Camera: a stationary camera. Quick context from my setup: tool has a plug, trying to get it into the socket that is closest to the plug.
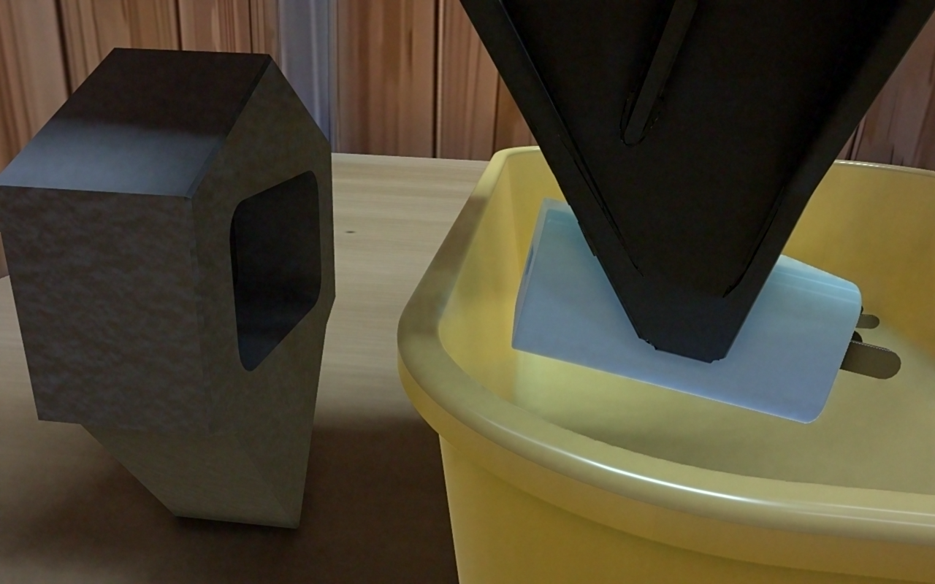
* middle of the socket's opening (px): (284, 261)
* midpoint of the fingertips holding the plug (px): (619, 293)
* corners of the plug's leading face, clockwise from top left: (543, 195), (547, 210), (509, 356), (514, 303)
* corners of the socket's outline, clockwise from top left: (226, 207), (317, 166), (322, 297), (241, 383)
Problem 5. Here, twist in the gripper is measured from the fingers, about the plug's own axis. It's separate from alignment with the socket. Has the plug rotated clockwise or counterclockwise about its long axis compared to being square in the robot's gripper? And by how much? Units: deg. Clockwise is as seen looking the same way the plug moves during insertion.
clockwise, 10°
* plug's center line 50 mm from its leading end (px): (808, 335)
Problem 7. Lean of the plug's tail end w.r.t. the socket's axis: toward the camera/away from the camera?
away
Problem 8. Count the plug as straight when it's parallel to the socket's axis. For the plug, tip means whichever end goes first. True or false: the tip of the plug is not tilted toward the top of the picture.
False
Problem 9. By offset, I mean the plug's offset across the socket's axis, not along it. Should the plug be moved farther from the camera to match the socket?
Yes
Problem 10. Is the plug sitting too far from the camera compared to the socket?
No
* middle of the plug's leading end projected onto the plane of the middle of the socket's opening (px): (283, 248)
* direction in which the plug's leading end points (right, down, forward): [-0.97, -0.24, 0.04]
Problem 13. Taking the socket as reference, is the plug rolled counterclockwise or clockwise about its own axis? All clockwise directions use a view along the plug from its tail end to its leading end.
clockwise
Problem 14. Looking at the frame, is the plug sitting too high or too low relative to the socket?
Too high
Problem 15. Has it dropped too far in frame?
No
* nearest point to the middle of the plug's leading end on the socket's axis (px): (527, 278)
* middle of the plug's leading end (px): (528, 265)
